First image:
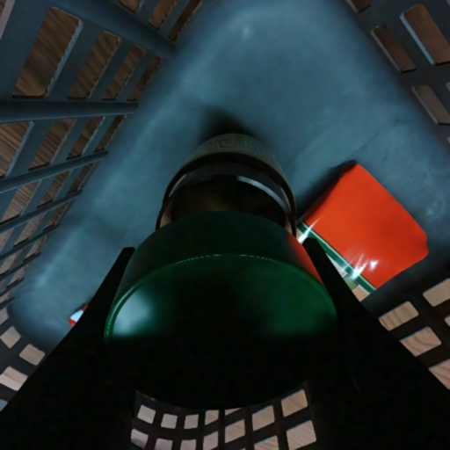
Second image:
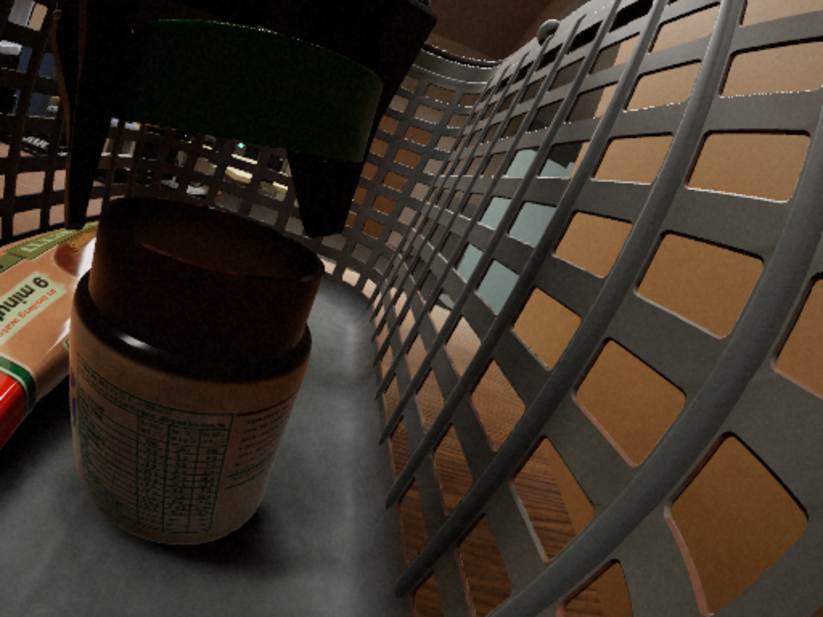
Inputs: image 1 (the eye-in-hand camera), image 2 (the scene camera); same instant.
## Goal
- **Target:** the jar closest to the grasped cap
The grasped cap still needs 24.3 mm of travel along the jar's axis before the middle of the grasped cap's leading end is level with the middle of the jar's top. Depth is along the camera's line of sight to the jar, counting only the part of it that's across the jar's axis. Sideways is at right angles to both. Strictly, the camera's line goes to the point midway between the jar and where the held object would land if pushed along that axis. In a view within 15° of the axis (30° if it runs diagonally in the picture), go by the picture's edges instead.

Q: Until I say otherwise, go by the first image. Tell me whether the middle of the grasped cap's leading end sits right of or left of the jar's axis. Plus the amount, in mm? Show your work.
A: Leading end at [220, 295], jar at [224, 242]
Gap along the axis ≈ 24.3 mm
Pushed straight on, it lands at [225, 255]
Its miss has a component of 2.3 px right
Scale that way ≈ 2.35 px/mm
Offset = 2.3 / 2.35 = 1.0 mm
Answer: right, 1.0 mm
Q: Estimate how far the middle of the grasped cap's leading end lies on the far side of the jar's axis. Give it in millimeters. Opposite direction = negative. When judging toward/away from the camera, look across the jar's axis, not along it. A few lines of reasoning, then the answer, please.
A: The first image: leading end at [220, 295], jar at [224, 242]
The second image: leading end at [236, 133], jar at [215, 231]
Let g be the gap along the axis, d the offset away from the first image's camera, and s the offset to the right in the first image
s ≈ 1.0 mm
In the first image it looks 18.3 mm out along the axis: 0.53 g + 0.85 d - 0.01 s = 18.3
In the second image it looks 24.9 mm out along the axis: 0.97 g + 0.22 d - 0.07 s = 24.9
Solving: g = 24.3 mm, d = 6.4 mm
Answer: 6.4
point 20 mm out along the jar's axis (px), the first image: [220, 272]
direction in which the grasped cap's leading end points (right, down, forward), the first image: [-0.06, -0.47, 0.88]
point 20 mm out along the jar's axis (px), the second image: [241, 153]
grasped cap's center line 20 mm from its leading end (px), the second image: [258, 57]
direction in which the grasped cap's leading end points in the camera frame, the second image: [-0.30, 0.89, 0.35]
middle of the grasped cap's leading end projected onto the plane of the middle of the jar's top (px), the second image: [206, 223]
